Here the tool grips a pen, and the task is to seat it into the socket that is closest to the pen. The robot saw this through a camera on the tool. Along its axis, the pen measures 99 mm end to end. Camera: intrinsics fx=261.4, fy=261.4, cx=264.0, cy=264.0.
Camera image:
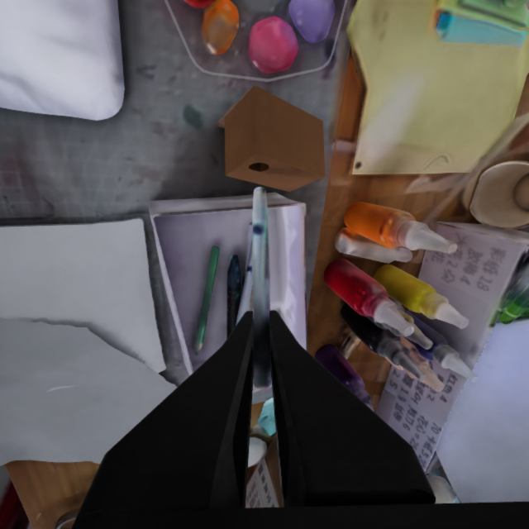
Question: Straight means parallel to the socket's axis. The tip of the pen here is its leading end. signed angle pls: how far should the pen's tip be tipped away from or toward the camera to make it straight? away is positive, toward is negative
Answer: -15°
